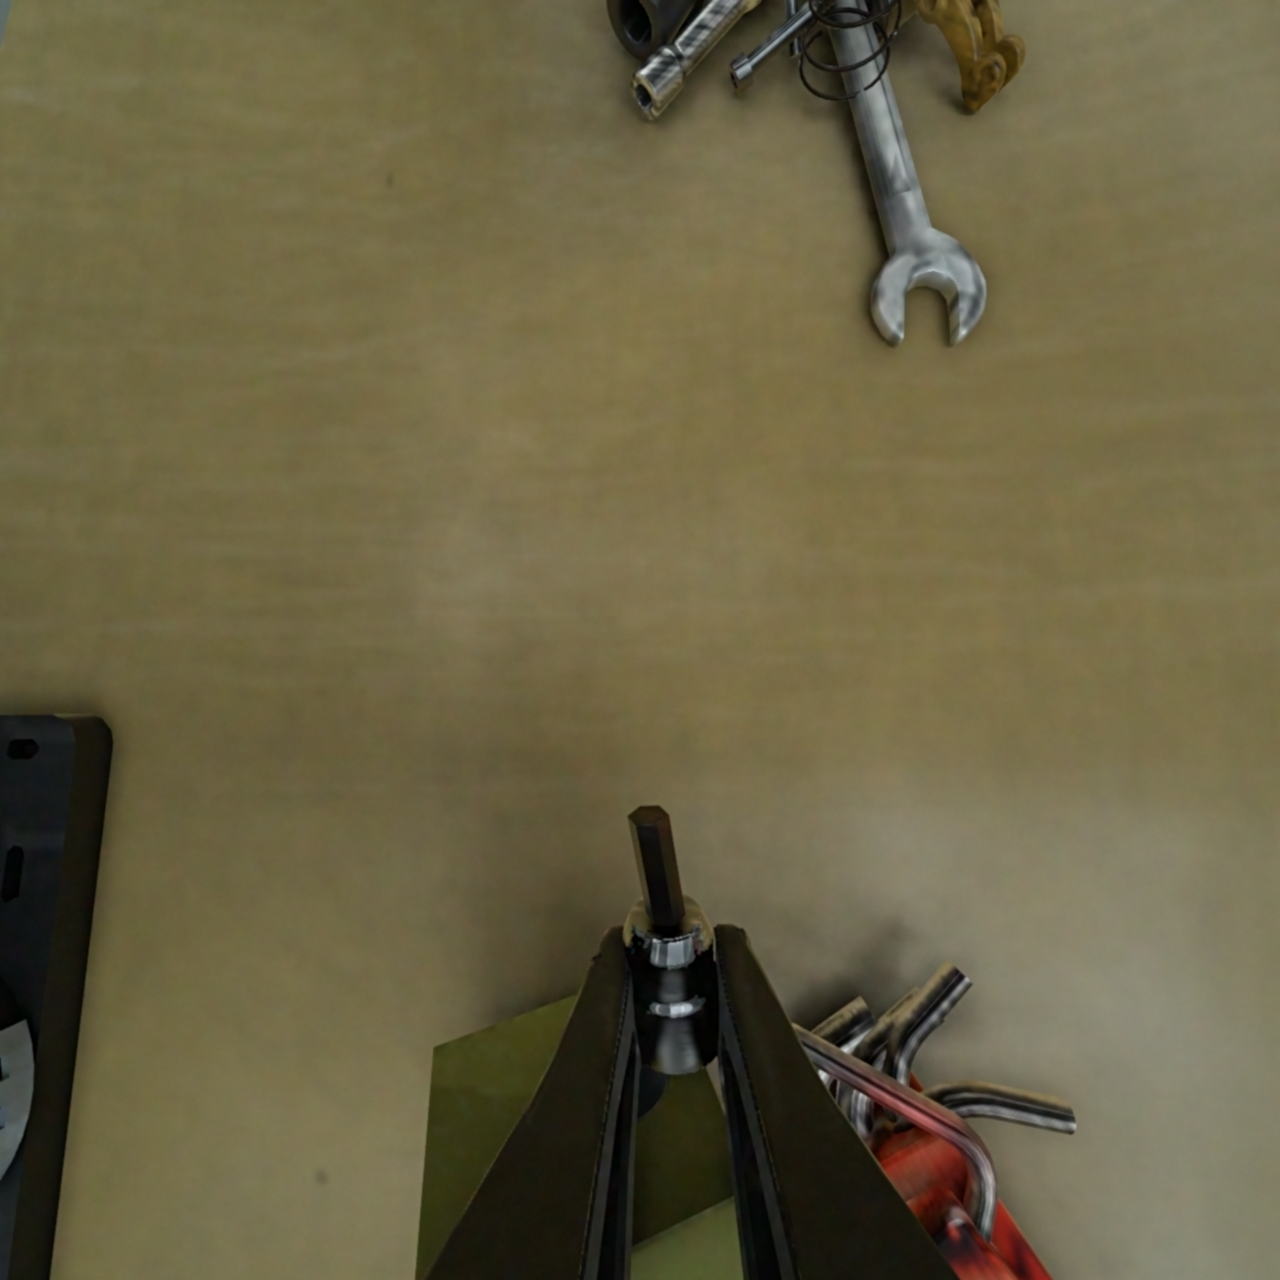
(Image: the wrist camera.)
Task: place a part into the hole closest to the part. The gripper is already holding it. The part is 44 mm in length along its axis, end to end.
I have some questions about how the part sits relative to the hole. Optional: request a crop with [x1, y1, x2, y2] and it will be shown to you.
[300, 680, 900, 1280]
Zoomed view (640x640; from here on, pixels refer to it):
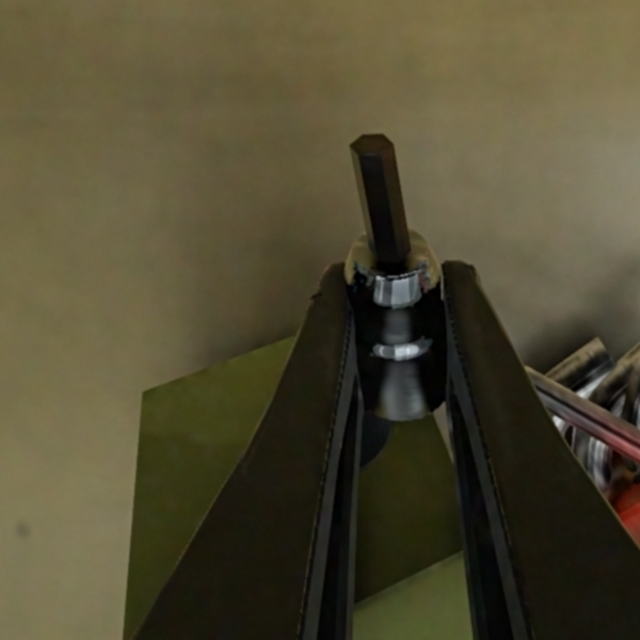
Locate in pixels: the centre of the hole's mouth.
x=342, y=420
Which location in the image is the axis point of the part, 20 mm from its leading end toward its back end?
x=389, y=278
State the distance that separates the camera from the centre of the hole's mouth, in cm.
13.1 cm
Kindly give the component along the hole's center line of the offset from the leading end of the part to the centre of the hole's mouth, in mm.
17.8 mm
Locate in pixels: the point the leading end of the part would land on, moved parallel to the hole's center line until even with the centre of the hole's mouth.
x=411, y=451
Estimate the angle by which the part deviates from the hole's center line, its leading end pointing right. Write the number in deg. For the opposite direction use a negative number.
-1
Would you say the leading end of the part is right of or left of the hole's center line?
right
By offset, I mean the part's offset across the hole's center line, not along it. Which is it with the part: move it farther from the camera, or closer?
Move it farther from the camera, 7.4 mm.
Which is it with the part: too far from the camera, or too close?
Too close to the camera, 7.4 mm.
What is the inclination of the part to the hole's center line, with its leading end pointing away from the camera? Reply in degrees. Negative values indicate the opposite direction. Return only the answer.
-1
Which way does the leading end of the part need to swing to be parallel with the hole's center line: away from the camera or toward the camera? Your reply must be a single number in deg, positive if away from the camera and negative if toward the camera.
1
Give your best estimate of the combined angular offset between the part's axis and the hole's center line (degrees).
1°
